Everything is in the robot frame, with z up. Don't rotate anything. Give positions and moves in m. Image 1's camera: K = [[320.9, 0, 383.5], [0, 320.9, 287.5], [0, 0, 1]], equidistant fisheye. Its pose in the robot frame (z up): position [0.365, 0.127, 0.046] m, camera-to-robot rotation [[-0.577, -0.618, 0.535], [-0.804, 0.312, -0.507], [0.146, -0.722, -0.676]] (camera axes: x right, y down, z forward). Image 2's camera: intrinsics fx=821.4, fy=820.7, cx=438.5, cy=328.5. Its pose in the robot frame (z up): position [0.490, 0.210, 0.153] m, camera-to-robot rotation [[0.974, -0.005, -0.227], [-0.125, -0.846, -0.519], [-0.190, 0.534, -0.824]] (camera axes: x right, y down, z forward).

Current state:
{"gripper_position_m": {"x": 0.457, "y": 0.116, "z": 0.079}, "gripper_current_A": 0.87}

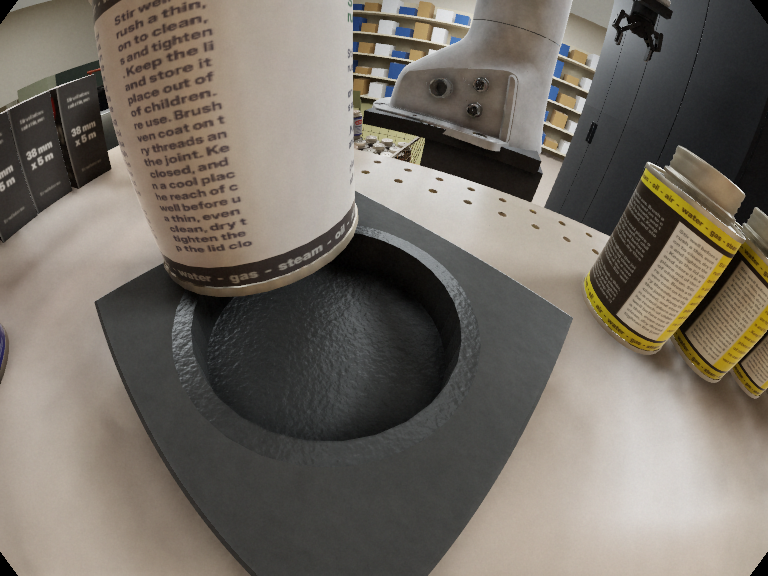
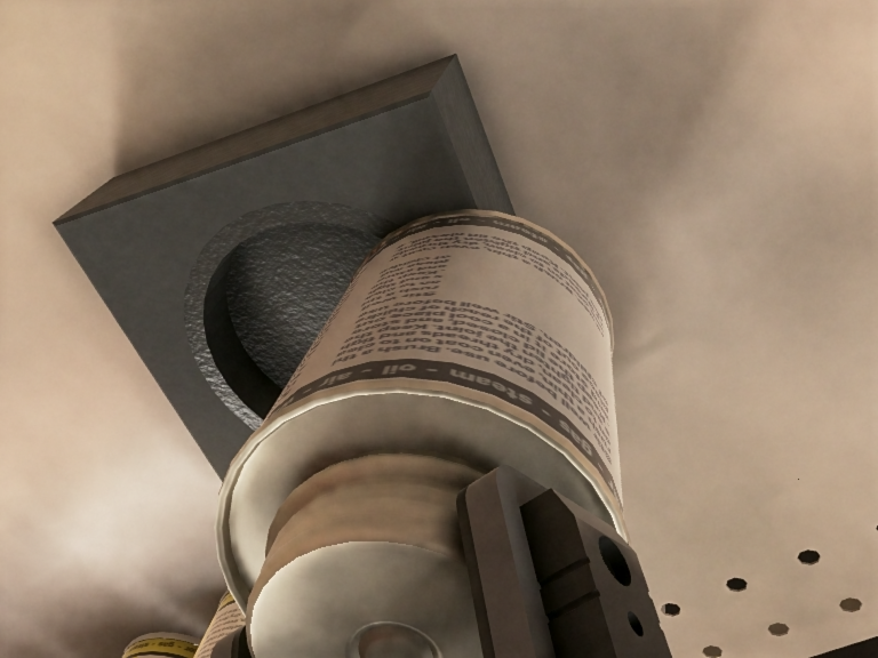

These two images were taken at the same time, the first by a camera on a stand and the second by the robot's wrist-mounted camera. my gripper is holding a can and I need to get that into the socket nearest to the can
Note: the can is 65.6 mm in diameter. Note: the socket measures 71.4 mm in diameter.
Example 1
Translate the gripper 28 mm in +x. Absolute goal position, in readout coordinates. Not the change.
{"x": 0.485, "y": 0.116, "z": 0.079}
